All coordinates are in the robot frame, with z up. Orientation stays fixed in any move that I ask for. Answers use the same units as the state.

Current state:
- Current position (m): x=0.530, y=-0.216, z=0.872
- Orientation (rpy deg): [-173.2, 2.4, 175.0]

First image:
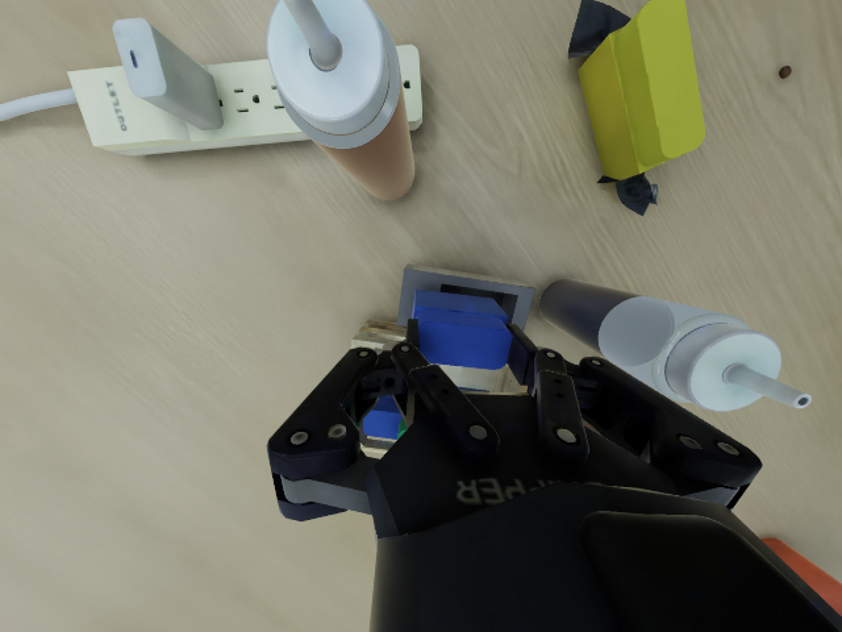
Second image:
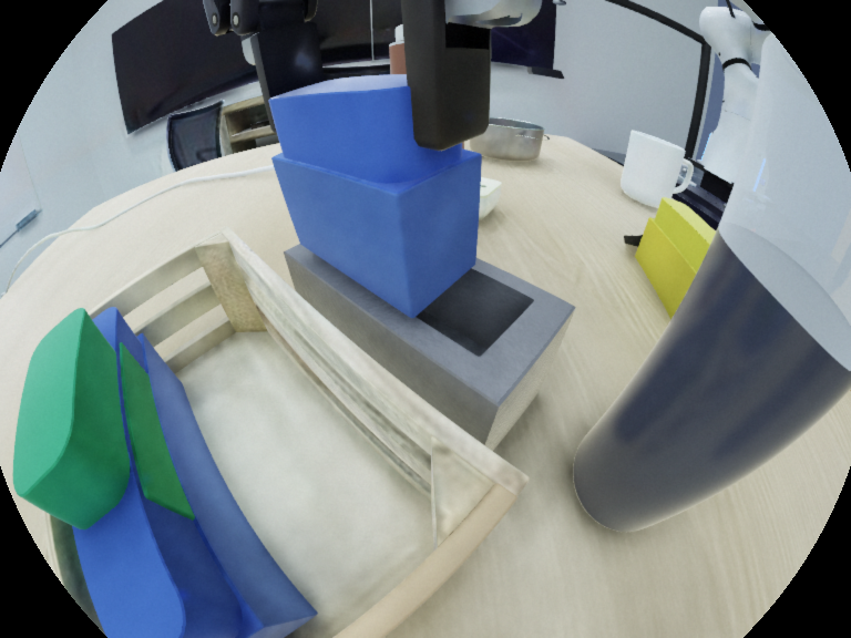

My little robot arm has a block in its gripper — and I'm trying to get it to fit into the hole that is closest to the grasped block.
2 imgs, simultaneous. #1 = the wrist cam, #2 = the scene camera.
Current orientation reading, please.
[-173.2, 2.4, 175.0]
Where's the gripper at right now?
x=0.530, y=-0.216, z=0.872
